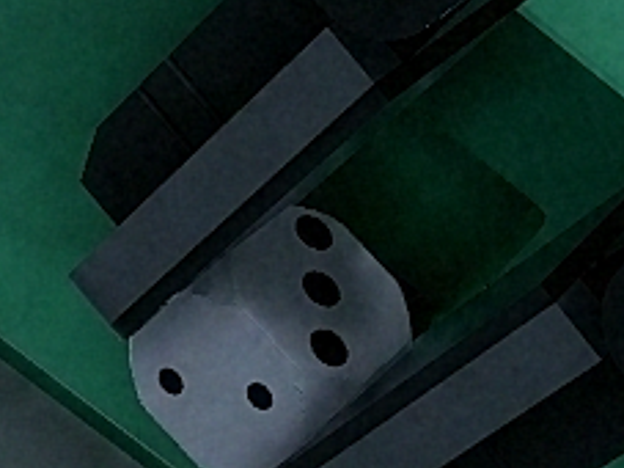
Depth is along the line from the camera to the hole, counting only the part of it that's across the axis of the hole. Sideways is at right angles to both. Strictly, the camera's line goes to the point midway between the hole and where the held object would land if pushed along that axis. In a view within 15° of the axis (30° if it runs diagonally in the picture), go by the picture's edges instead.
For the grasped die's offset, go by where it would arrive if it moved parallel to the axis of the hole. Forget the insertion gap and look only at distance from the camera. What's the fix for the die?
Move it toward the camera.

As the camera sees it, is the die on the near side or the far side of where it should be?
the far side

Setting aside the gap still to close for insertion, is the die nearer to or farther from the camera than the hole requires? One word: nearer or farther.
farther

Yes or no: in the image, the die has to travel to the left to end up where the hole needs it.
No

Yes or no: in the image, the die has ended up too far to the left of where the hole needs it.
Yes

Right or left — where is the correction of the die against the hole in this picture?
Right

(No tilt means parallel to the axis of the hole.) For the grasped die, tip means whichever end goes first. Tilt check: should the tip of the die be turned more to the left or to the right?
left

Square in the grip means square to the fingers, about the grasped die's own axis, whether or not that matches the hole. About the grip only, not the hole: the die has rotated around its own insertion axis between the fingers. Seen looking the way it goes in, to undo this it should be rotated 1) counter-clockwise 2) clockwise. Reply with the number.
2

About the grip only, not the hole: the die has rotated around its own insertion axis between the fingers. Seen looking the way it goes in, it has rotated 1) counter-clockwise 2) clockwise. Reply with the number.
1
